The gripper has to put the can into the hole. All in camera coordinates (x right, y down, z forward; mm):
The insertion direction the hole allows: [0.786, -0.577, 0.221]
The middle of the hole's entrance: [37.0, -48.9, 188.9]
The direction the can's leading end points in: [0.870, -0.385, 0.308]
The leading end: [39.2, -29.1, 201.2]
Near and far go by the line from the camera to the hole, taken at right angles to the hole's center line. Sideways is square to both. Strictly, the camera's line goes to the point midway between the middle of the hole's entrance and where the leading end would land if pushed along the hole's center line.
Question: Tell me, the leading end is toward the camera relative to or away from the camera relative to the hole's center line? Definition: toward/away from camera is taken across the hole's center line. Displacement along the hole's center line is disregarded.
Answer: Away
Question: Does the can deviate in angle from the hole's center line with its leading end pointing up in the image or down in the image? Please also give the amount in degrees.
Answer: Down, 12°
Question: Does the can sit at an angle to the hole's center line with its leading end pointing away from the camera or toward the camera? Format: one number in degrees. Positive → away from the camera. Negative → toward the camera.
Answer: +5
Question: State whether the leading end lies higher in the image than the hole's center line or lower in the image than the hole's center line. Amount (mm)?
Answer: Lower, 18.0 mm
